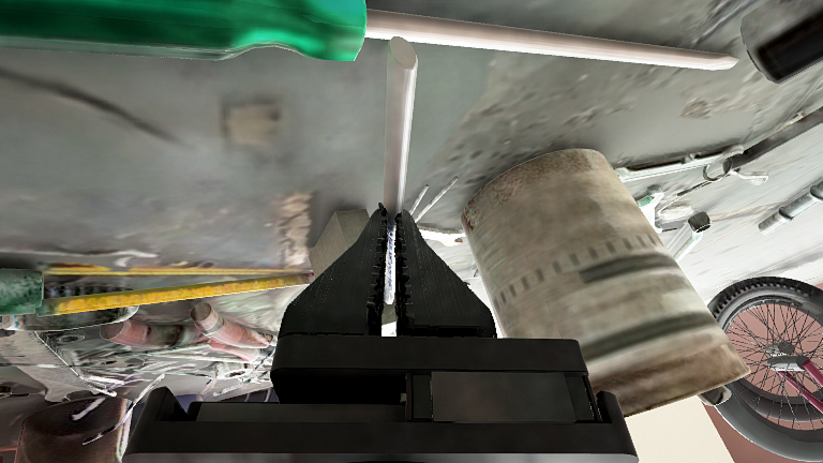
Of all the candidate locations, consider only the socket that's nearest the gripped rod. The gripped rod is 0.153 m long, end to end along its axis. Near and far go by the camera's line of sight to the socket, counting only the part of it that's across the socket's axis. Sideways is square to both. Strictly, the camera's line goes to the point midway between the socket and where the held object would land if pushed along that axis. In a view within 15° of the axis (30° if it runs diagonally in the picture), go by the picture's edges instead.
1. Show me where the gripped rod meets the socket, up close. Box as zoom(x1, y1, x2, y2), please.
zoom(350, 250, 470, 370)
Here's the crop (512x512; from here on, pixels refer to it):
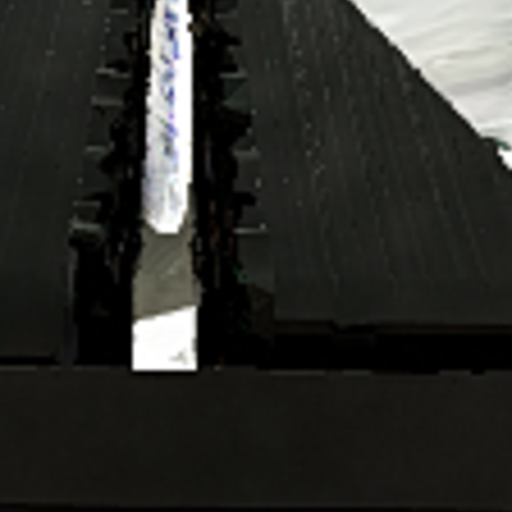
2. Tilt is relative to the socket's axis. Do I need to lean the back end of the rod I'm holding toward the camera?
No.
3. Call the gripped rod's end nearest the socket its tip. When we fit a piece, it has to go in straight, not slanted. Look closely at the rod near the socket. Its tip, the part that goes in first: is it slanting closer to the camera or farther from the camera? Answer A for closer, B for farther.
B
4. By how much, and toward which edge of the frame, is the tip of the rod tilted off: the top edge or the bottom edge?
15° toward the bottom edge
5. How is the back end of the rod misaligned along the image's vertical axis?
Tilted up
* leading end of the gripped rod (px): (156, 188)
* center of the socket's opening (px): (144, 211)
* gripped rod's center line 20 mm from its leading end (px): (160, 122)
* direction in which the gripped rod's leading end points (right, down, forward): [-0.07, 0.51, 0.86]
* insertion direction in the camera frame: [-0.44, 0.50, 0.75]
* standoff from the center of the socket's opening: 8.0 mm
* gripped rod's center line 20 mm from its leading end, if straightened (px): (222, 121)
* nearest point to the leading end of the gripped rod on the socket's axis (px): (169, 187)
